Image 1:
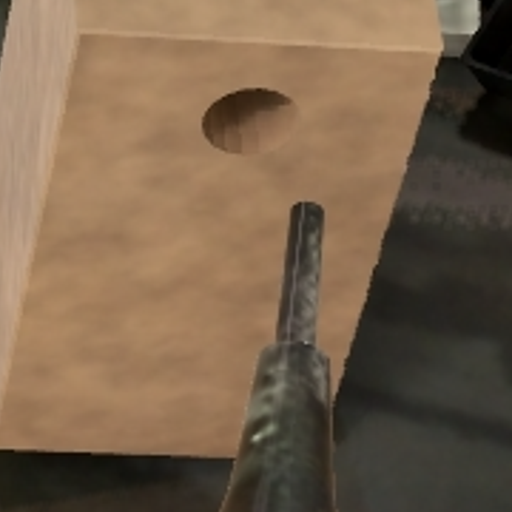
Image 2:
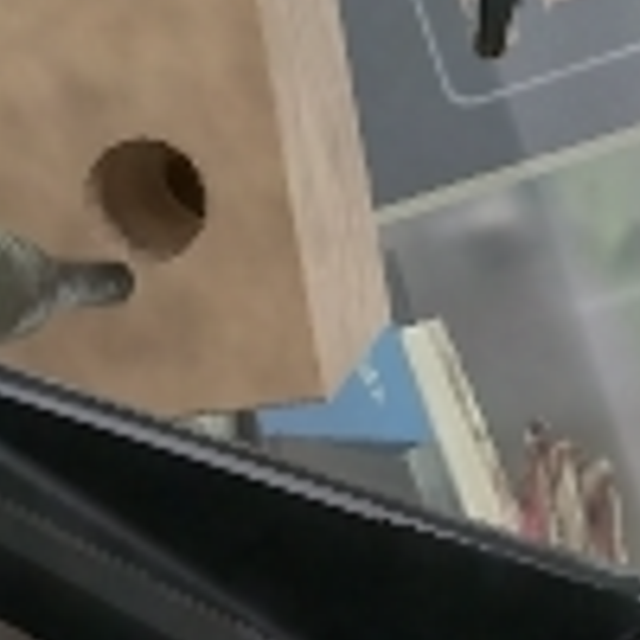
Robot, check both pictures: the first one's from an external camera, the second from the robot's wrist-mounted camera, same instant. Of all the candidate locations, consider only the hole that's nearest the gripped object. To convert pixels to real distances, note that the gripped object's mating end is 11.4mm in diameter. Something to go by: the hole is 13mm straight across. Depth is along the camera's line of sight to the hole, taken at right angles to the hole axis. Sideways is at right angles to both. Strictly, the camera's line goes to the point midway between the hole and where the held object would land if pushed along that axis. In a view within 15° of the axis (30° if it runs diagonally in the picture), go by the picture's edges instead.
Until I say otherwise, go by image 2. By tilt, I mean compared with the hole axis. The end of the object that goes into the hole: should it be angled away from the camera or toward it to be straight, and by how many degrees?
Away from the camera, 3°
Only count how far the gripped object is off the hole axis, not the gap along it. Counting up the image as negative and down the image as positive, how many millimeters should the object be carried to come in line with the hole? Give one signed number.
-5.4 mm
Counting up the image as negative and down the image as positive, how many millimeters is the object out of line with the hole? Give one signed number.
+5.4 mm
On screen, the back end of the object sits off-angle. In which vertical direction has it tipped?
Up
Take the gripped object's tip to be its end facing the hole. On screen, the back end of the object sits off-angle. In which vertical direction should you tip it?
Down
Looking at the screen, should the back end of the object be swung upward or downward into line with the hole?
downward
